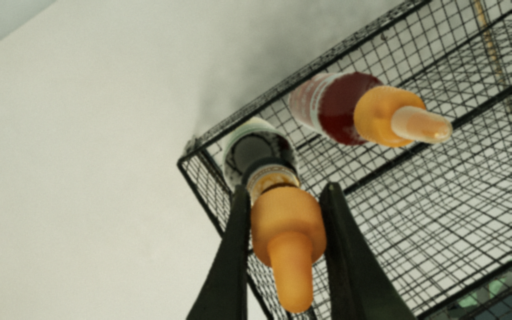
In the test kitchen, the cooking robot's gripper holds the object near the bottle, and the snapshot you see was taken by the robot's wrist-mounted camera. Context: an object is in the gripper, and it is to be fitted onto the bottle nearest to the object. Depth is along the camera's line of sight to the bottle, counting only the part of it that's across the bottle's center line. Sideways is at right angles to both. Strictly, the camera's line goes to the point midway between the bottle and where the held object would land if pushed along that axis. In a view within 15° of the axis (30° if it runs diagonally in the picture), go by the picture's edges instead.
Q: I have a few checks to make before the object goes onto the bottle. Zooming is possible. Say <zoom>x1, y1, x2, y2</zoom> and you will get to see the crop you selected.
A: <zoom>180, 100, 400, 320</zoom>
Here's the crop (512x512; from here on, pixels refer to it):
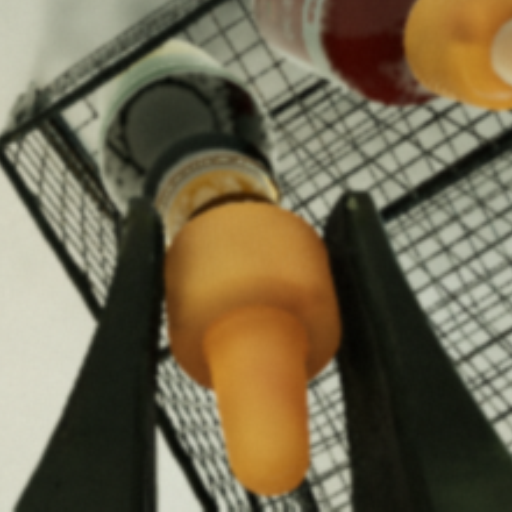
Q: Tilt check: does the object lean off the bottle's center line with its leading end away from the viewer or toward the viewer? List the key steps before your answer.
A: Leading end at [245, 267]
30 mm back along its center line: [260, 393]
If it were straight, that would be at [290, 355]
The difference has a component of 24.9 px away from the viewer
At about 5.39 px/mm, that's 24.9 / 5.39 = 4.6 mm
Its back end leans asin(4.6 / 30) = 9° that way, so its leading end points toward the viewer
Answer: Toward
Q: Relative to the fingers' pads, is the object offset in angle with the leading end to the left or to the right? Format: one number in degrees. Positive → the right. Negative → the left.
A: 1
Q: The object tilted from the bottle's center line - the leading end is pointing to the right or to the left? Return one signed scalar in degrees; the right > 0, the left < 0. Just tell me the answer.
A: 13
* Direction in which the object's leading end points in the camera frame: [0.01, -0.49, 0.87]
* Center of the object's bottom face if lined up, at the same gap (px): [247, 269]
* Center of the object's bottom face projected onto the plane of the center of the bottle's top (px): [235, 247]
